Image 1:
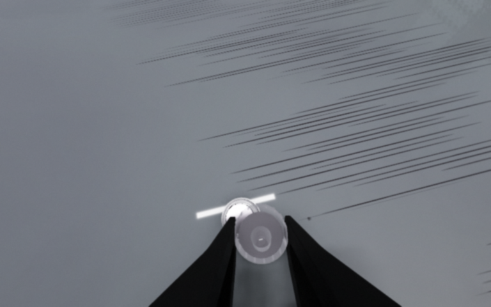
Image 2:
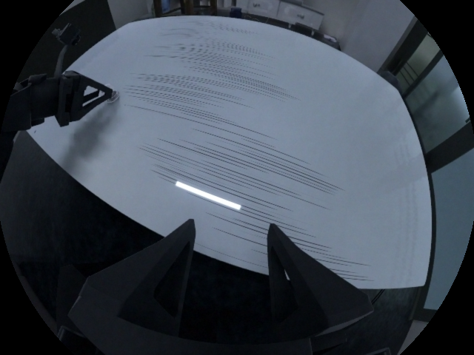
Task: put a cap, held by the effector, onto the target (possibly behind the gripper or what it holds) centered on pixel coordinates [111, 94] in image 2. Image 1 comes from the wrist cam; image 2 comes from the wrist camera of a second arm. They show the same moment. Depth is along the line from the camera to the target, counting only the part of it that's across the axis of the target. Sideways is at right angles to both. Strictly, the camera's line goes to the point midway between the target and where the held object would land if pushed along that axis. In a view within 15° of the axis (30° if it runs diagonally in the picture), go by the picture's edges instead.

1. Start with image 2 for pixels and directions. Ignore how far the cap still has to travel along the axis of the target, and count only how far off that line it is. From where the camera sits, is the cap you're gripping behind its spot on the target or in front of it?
In front
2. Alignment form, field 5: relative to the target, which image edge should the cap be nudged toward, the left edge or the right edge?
Right edge
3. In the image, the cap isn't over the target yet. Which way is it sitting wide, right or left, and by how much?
Left, 4.4 mm
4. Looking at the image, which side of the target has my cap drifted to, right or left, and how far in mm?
Left, 4.4 mm
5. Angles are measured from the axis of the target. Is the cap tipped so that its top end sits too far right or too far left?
left
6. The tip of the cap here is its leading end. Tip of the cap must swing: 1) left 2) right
1
